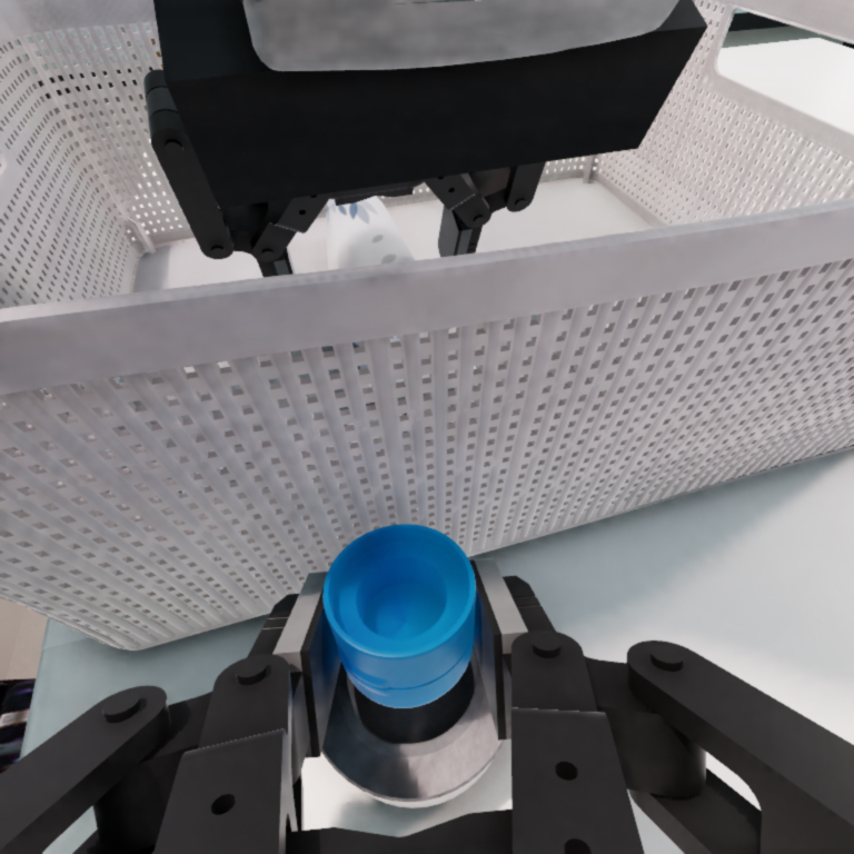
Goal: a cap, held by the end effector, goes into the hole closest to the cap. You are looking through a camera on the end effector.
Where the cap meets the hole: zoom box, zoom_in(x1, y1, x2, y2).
zoom_in(240, 554, 540, 854)
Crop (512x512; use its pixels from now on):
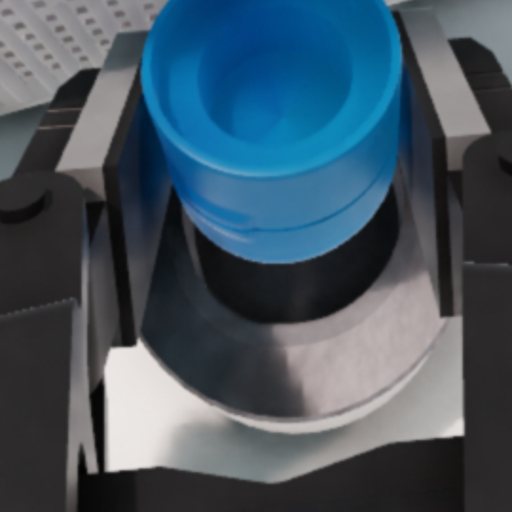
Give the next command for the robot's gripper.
Tilt the cap's upper end 12° down in the image, pivoting on its leading end. Move the cap 3.5 mm down in the image. Then slide it straight in.
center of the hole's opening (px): (291, 193)
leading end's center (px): (286, 148)
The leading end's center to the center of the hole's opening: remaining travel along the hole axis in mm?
Hard to tell when looking along the axis: probably 7 to 22 mm. A look from the side would help.
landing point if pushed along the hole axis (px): (289, 169)
